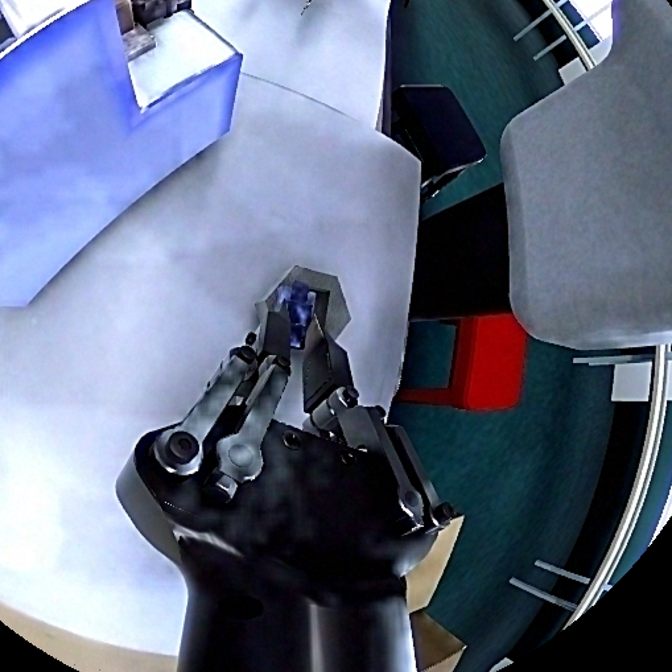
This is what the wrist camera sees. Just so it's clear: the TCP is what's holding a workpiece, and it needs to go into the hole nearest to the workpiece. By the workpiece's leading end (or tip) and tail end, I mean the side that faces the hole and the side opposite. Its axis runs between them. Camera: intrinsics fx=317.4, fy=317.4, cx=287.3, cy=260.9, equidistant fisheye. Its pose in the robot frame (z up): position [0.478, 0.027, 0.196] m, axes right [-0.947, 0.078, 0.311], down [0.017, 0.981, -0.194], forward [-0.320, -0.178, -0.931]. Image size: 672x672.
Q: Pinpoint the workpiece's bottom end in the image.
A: [290, 314]
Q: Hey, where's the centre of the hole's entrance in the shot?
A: [310, 310]
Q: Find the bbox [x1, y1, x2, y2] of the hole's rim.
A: [290, 283, 330, 336]
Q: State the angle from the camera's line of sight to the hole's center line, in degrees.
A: 22°
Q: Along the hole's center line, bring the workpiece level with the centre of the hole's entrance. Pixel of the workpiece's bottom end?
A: [290, 314]
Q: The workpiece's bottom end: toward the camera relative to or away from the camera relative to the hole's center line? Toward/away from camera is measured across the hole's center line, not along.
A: Toward
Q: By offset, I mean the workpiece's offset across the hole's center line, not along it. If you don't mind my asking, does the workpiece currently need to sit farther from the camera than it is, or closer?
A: farther
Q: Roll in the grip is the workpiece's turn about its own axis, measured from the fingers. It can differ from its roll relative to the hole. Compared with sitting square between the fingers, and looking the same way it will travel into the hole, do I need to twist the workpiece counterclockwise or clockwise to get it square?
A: clockwise
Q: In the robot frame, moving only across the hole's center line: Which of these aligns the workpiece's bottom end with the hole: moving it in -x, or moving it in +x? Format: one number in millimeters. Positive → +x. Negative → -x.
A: -12.4
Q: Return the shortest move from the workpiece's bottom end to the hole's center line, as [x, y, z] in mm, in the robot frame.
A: [-12.4, -1.4, 0.0]
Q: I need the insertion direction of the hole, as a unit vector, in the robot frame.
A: [0.00, 0.00, -1.00]
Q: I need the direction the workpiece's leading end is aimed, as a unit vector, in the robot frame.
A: [0.01, 0.01, -1.00]
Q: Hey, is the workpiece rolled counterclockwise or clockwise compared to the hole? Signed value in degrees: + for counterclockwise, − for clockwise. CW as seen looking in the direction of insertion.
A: 1
